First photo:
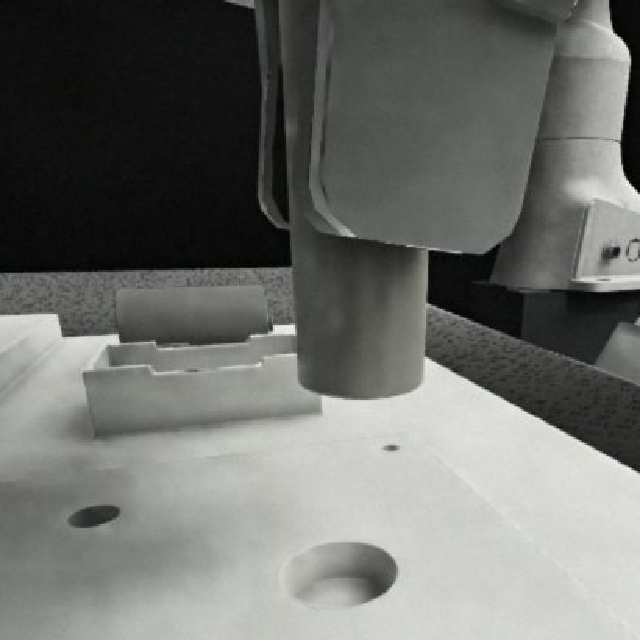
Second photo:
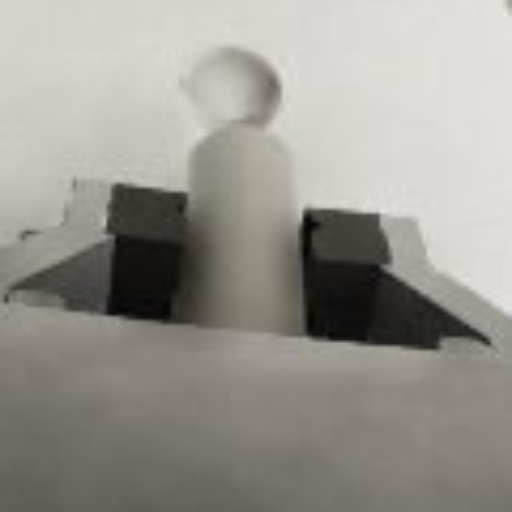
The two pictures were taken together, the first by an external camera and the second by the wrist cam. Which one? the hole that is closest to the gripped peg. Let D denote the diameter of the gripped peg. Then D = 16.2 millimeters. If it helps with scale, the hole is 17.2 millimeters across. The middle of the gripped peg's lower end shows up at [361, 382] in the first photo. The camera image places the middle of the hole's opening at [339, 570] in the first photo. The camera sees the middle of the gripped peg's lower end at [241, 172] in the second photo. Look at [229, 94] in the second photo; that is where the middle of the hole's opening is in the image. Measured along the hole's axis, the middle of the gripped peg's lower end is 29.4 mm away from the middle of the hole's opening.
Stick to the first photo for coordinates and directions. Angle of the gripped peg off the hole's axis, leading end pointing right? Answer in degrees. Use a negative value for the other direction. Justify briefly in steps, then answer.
Leading end at [361, 382]
10 mm back along its center line: [360, 303]
If it were straight, that would be at [358, 303]
The difference has a component of 1.7 px right
At about 8.13 px/mm, that's 1.7 / 8.13 = 0.2 mm
Its back end leans asin(0.2 / 10) = 1° that way, so its leading end points left
So: -1
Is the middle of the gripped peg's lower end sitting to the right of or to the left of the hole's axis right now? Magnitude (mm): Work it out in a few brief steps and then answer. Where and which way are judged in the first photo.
Leading end at [361, 382], hole at [339, 570]
Gap along the axis ≈ 29.4 mm
Pushed straight in, it lands at [366, 574]
Its miss has a component of 27.0 px right
Scale that way ≈ 6.7 px/mm
Offset = 27.0 / 6.7 = 4.0 mm
So: Right, 4.0 mm
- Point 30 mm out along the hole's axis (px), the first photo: [329, 375]
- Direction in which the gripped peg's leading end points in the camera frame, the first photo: [-0.02, 0.93, 0.38]
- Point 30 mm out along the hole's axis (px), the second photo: [222, 192]
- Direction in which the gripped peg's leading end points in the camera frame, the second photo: [0.02, -0.48, 0.87]
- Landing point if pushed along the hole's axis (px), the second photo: [245, 77]
